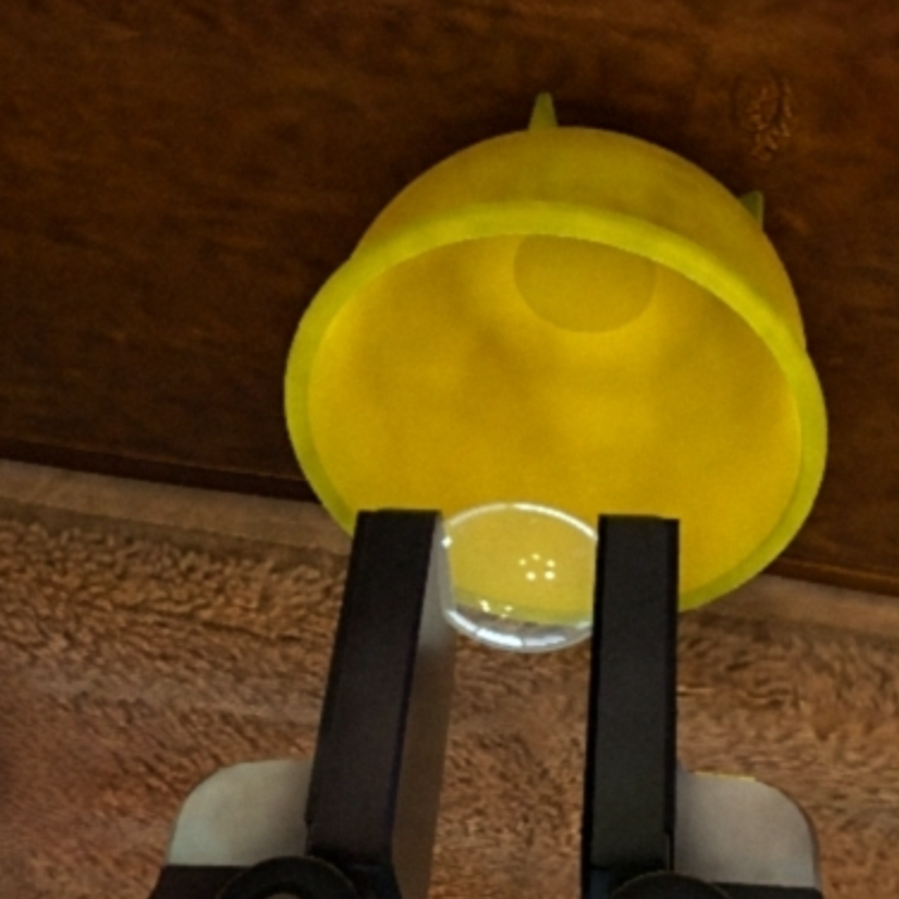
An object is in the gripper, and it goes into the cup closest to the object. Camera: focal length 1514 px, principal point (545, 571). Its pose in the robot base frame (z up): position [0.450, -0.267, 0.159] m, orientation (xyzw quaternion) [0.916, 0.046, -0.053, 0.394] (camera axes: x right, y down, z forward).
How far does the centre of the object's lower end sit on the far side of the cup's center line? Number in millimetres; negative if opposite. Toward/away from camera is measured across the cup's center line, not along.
-5

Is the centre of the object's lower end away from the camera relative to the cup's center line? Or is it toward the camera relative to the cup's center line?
toward

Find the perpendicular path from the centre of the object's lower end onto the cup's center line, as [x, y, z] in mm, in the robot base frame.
[0.0, -4.9, 0.0]

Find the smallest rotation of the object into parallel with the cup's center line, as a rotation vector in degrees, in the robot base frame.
[-4, -4, 0]

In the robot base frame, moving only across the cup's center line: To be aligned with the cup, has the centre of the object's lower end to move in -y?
yes

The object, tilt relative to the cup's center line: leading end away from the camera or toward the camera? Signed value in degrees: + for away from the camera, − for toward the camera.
-3

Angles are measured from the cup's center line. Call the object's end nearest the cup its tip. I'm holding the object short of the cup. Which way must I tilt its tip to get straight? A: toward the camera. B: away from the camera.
B
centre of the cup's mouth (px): (549, 447)
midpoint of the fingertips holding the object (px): (525, 577)
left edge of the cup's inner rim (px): (305, 398)
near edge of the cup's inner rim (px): (591, 241)
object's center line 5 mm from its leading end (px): (520, 594)
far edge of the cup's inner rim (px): (517, 609)
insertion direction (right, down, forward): [0.13, -0.72, 0.68]
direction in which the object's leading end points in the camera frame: [0.06, -0.77, 0.64]
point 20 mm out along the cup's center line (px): (524, 578)
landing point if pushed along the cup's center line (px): (552, 413)
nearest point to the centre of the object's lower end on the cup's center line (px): (521, 589)
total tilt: 5°
